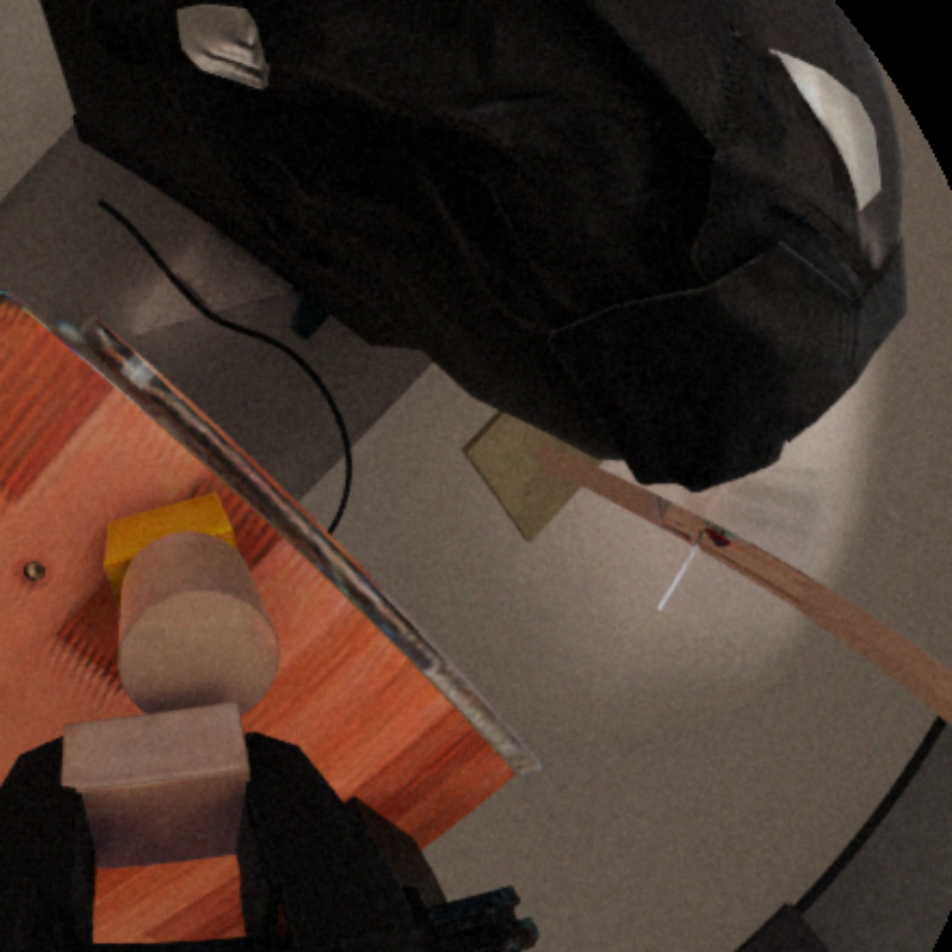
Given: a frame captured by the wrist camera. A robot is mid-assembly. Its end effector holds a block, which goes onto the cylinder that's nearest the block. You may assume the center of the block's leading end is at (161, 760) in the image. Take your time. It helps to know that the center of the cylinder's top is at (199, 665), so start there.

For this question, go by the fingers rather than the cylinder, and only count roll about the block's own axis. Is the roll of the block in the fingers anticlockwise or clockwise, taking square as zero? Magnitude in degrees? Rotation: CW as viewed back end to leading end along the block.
6° anticlockwise

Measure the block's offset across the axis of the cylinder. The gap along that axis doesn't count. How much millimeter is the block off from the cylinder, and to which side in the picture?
9 mm to the left

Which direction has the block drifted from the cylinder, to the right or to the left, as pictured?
It has drifted to the left.

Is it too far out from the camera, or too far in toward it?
Too far out from the camera, 18 mm.

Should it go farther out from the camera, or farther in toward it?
Farther in toward the camera, 18 mm.

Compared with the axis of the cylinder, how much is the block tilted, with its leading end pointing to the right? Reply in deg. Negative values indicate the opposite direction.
0

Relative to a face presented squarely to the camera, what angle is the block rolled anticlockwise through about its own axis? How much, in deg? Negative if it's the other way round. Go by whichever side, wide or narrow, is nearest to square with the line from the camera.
6

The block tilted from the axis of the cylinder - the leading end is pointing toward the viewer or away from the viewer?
toward

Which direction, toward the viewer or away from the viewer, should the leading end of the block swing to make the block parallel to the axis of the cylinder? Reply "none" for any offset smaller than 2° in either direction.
away
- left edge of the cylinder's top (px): (117, 673)
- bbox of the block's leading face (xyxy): [62, 697, 244, 809]
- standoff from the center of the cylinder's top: 4 mm
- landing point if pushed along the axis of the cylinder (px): (160, 746)
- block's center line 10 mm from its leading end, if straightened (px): (163, 798)
